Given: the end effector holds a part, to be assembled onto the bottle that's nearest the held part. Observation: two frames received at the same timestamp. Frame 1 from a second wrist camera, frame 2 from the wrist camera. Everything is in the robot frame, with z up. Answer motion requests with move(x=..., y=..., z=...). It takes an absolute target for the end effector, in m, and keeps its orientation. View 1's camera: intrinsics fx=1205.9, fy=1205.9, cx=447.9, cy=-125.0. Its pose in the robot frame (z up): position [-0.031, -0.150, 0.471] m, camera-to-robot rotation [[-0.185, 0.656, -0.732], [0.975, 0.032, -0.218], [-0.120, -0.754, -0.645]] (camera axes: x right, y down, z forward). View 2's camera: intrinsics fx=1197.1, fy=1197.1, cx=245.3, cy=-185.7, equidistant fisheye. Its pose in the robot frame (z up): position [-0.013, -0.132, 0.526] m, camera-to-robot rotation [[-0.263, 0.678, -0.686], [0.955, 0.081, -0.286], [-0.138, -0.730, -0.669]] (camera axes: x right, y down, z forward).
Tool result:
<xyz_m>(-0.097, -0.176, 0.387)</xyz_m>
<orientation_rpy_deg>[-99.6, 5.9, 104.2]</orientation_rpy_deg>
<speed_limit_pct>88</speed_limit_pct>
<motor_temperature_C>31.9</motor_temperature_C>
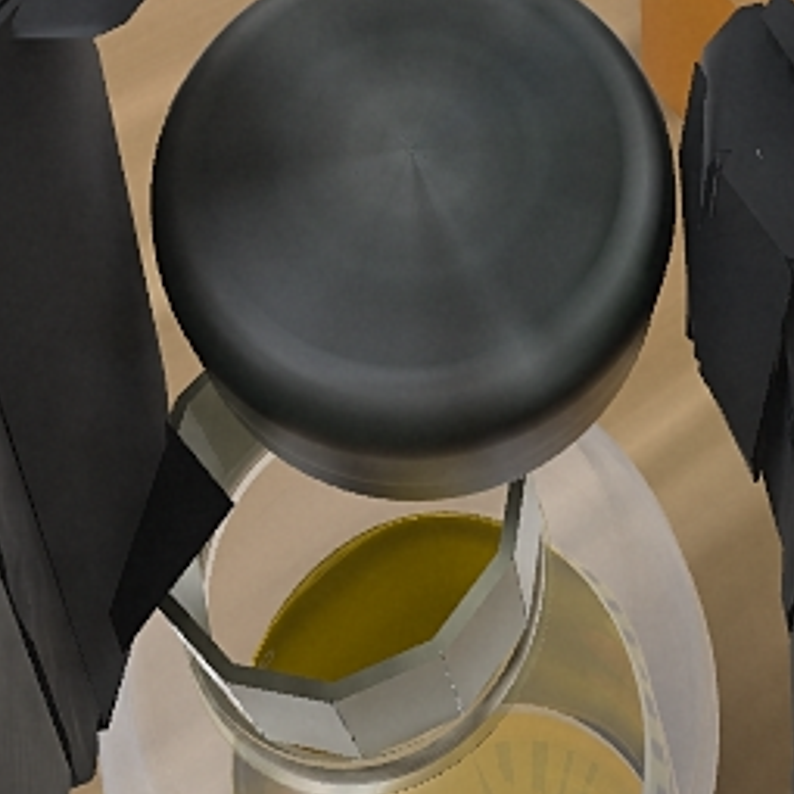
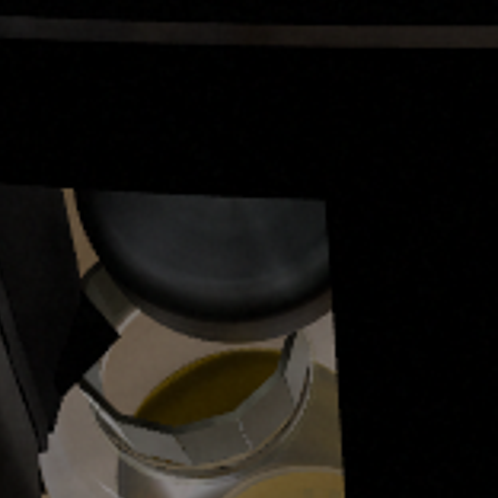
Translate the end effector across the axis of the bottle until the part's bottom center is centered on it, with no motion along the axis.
move(x=-0.083, y=-0.184, z=0.387)
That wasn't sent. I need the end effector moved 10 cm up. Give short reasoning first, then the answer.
Now at (-0.097, -0.176, 0.387)
Move by (0.000, 0.000, 0.100)
x: -0.097 + 0.000 = -0.097
y: -0.176 + 0.000 = -0.176
z: 0.387 + 0.100 = 0.487
=> move(x=-0.097, y=-0.176, z=0.487)
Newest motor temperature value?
31.9 C
